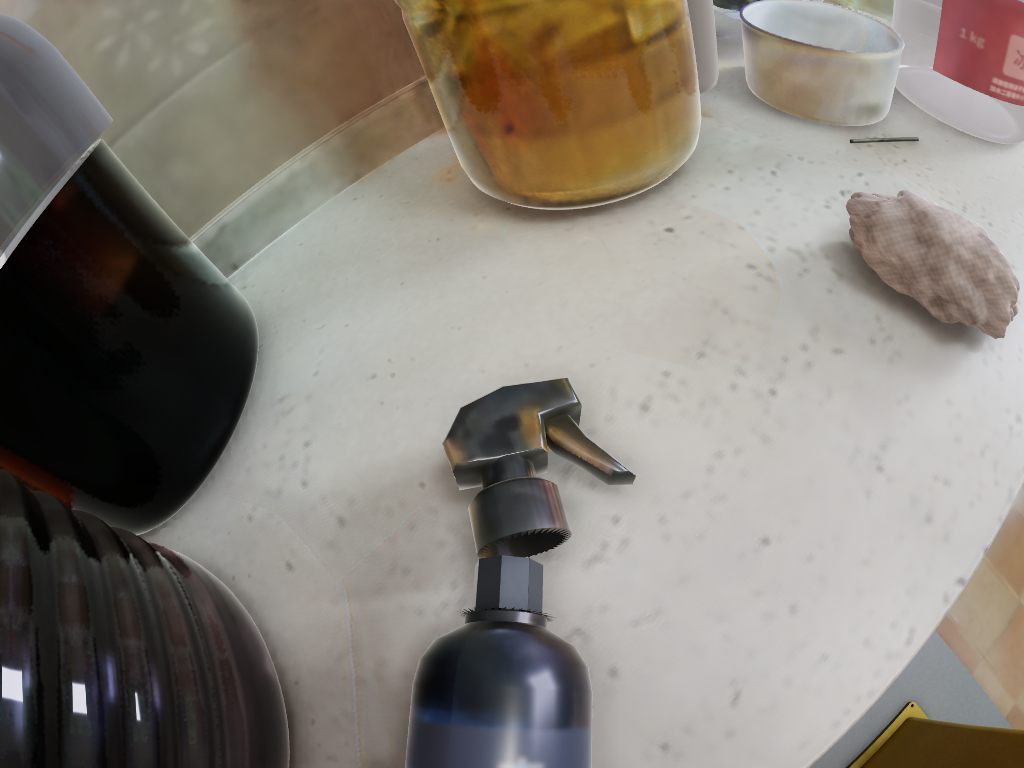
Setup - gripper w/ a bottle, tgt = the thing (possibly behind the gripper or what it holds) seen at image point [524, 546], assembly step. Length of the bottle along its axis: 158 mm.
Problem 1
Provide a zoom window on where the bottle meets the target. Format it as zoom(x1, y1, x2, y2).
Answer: zoom(360, 448, 680, 768)
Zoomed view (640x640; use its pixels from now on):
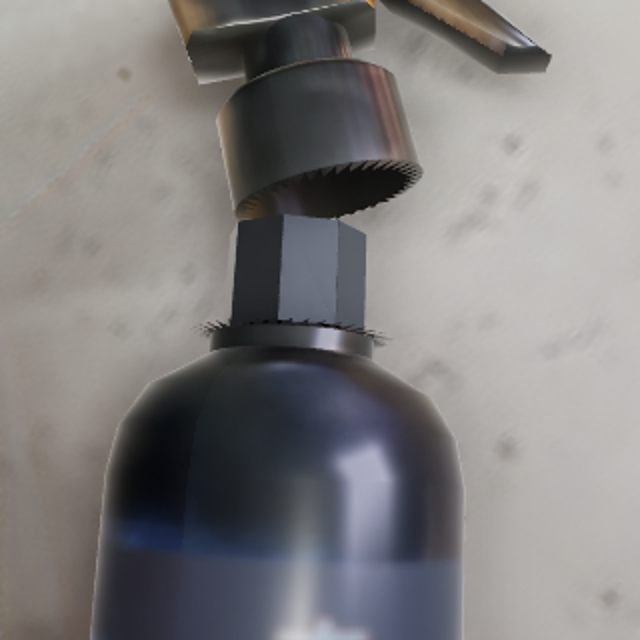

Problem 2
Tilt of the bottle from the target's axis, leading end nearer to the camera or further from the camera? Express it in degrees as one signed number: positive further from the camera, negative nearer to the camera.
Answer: 4

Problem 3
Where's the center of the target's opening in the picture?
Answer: [329, 196]

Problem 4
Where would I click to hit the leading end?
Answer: [297, 235]

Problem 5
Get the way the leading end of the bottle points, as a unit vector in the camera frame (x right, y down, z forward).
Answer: [0.04, -0.78, 0.62]

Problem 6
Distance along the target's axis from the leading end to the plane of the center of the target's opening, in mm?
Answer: 5.0 mm

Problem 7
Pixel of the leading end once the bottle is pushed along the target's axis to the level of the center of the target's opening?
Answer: [290, 205]

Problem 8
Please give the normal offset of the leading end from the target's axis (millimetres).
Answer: 6.1 mm
